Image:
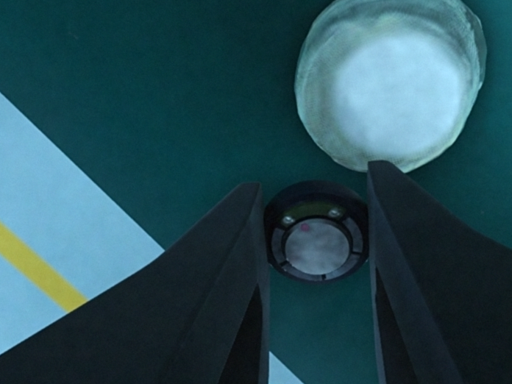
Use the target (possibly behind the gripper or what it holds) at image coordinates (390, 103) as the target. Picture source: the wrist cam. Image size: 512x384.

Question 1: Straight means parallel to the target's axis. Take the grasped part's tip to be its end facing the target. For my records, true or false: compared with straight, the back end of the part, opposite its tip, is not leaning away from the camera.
False

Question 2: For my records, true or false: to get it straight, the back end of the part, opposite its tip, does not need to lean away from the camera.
True

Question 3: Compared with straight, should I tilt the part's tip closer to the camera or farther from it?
Farther from the camera.

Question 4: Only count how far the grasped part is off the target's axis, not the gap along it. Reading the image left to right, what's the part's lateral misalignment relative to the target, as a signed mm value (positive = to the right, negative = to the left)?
-11 mm

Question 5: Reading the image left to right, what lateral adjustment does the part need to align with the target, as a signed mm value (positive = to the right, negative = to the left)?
+11 mm

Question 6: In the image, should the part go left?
No

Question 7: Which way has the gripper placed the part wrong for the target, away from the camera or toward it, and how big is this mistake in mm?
Away from the camera, 16 mm.

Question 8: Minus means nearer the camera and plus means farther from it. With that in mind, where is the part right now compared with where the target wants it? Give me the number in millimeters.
+16 mm

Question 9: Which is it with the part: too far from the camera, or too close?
Too far from the camera, 16 mm.
